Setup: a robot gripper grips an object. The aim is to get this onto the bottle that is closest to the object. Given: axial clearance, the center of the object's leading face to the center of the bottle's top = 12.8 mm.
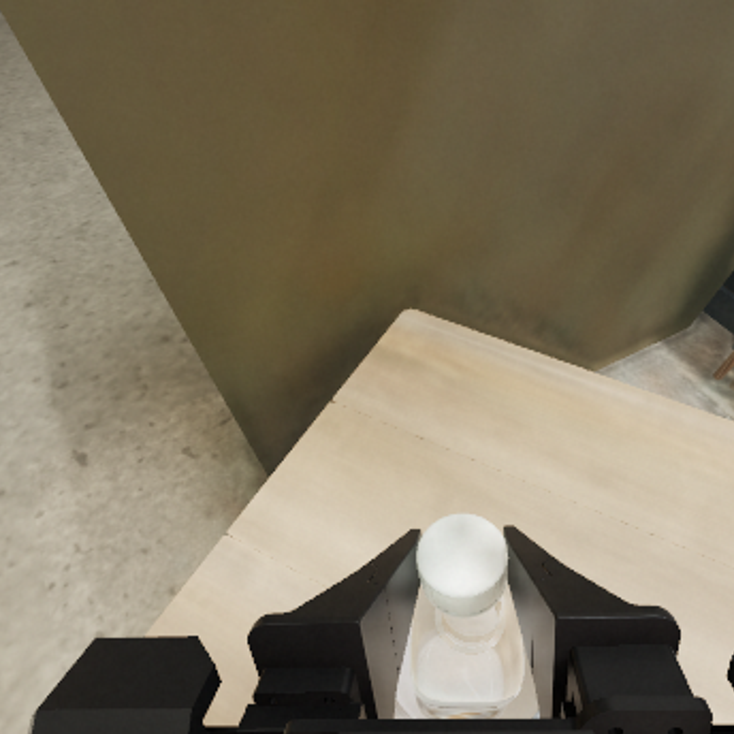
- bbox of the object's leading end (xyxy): [421, 536, 507, 618]
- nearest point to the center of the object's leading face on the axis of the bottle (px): (474, 593)
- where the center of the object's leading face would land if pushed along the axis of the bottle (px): (462, 585)
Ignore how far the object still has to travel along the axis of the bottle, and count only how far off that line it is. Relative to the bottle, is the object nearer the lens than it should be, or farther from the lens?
Farther
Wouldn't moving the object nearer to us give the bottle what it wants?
Yes
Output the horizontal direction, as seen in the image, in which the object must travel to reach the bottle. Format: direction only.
right
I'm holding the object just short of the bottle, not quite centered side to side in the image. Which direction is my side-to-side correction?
Rightward.
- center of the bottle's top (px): (472, 602)
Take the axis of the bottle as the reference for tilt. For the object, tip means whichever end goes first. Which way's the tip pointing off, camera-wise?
Toward the camera.
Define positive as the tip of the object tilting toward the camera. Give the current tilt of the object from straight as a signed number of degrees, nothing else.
4.5
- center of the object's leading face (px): (463, 575)
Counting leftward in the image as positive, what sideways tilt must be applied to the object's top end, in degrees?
-5.5°
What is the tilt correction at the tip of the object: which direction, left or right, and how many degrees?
Left, 5.5°
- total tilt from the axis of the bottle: 7.2°
